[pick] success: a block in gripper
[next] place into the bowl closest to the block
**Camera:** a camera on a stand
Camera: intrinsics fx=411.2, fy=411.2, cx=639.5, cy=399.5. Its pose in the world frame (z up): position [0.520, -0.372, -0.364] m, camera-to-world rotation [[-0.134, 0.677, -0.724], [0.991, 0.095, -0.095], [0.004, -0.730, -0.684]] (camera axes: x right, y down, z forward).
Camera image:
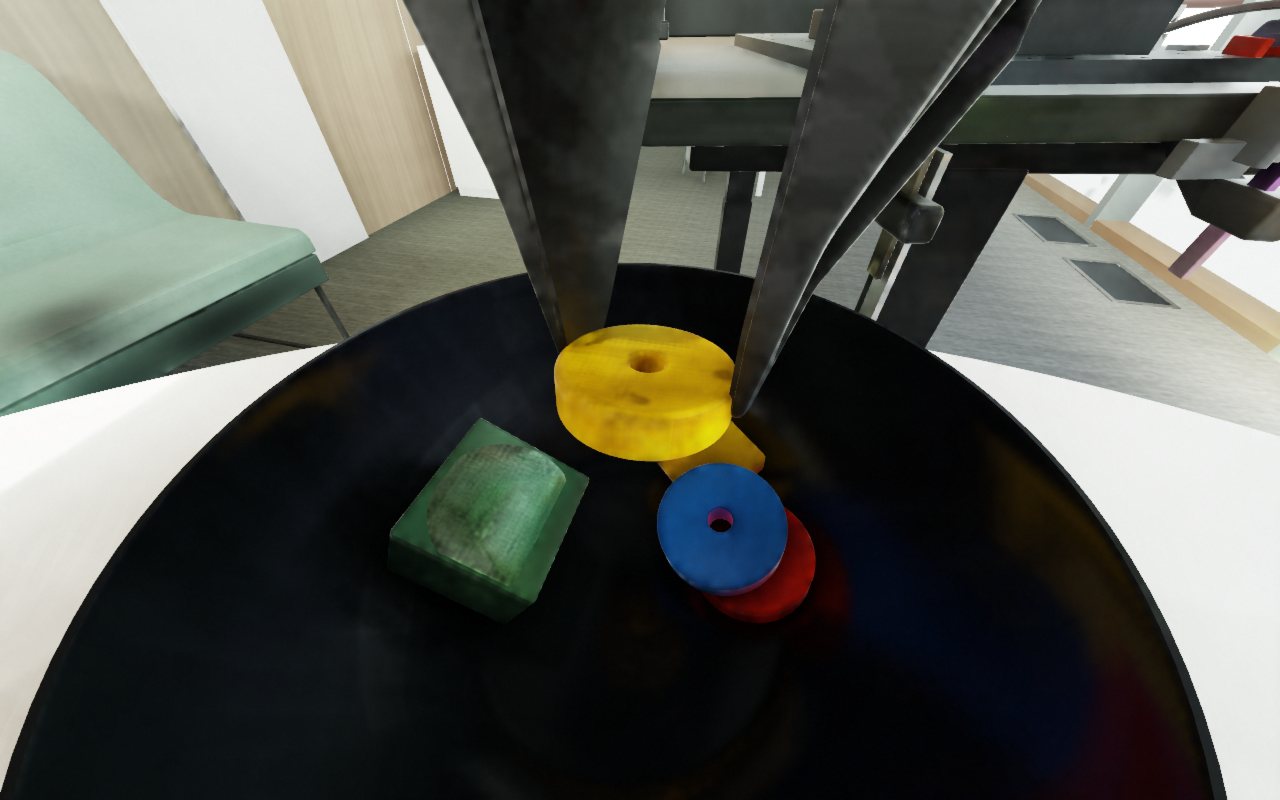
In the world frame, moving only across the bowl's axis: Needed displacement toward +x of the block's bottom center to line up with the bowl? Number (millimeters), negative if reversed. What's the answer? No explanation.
+10

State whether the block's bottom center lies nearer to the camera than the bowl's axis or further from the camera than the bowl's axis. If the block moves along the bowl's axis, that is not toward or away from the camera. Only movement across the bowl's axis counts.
further

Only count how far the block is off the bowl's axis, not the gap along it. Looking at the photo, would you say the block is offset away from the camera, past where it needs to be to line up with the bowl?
Yes

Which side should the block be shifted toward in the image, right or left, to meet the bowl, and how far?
Left, 4 mm

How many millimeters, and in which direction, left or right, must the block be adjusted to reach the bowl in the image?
4 mm, left

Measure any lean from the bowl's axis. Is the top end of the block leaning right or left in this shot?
Right.

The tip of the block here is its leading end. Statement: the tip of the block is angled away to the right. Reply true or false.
false

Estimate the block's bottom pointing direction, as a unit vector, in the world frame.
[0.14, -0.03, -0.99]

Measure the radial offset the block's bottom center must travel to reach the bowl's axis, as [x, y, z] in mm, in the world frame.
[9.6, -2.3, 0.0]

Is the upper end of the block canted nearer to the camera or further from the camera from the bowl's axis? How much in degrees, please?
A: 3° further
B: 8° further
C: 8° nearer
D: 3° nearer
B

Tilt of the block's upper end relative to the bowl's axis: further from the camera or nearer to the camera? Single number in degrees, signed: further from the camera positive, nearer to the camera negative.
+8

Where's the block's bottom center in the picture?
x=644, y=404

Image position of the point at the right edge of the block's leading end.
x=729, y=407

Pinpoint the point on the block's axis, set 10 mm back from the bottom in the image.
x=647, y=363

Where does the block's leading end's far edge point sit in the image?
x=642, y=361

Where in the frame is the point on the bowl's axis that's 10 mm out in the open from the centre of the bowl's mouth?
x=625, y=414

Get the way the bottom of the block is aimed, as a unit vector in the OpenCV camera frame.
[-0.05, 0.81, 0.58]

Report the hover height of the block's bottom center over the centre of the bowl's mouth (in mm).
4
